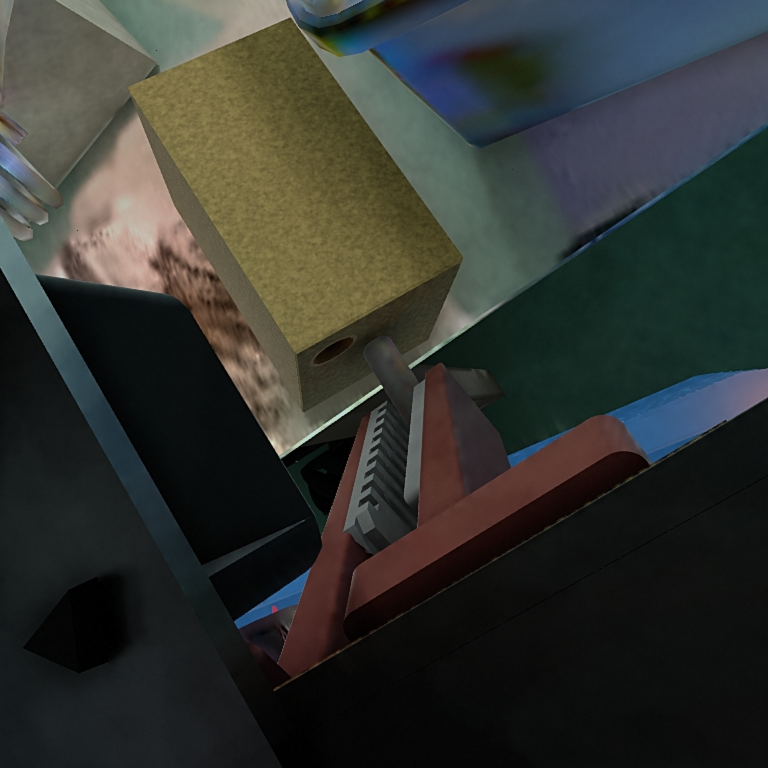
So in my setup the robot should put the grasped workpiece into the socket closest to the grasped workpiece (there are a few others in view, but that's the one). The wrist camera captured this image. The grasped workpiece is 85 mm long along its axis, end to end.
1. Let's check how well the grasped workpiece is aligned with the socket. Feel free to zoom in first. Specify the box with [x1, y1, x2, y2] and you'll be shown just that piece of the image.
[270, 260, 450, 440]
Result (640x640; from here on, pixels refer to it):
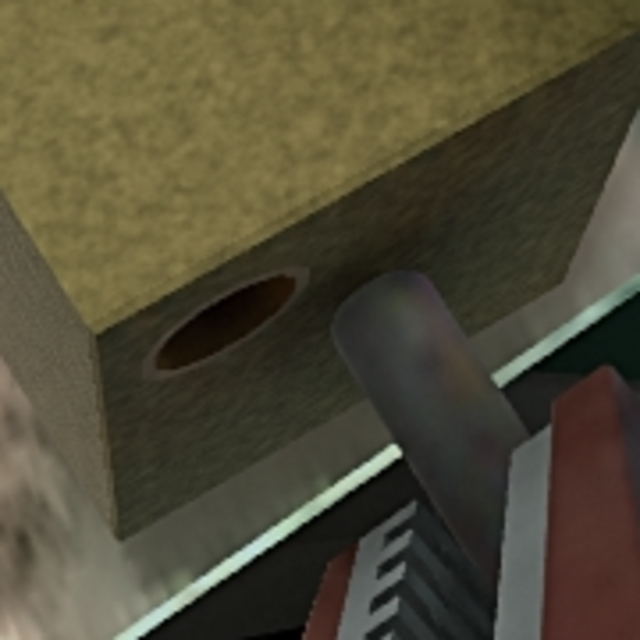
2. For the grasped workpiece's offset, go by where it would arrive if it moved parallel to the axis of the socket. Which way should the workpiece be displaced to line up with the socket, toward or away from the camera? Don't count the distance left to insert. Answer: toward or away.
toward
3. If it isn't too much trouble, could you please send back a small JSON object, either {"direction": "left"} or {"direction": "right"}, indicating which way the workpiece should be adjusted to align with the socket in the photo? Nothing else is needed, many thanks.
{"direction": "left"}
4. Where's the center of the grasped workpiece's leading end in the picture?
[365, 288]
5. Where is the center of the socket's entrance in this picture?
[226, 323]
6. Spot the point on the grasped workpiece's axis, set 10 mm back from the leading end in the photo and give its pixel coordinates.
[463, 433]
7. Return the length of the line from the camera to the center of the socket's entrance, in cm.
12.5 cm
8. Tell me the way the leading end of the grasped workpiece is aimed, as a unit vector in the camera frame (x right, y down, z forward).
[-0.55, -0.81, 0.19]
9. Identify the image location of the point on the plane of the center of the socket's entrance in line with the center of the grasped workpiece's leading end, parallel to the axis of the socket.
[358, 278]
